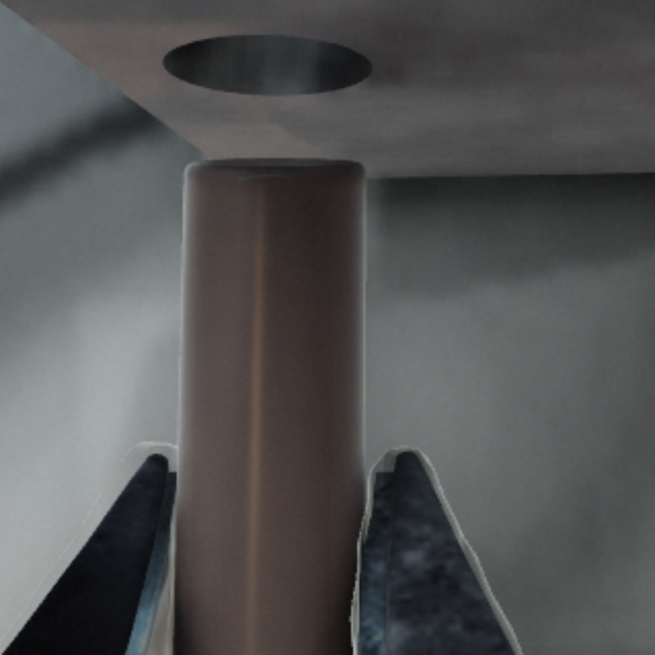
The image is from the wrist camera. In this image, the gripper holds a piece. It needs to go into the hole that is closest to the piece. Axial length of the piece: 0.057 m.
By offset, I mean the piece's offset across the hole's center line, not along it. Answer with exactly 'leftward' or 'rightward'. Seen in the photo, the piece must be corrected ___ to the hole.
leftward
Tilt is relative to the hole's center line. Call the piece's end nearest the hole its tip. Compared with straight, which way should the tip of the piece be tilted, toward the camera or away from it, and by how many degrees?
Away from the camera, 11°
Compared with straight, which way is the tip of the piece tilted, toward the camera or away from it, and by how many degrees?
Toward the camera, 11°
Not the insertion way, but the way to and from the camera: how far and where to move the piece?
2.1 mm closer to the camera
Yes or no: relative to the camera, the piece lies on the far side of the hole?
Yes
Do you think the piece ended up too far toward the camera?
No
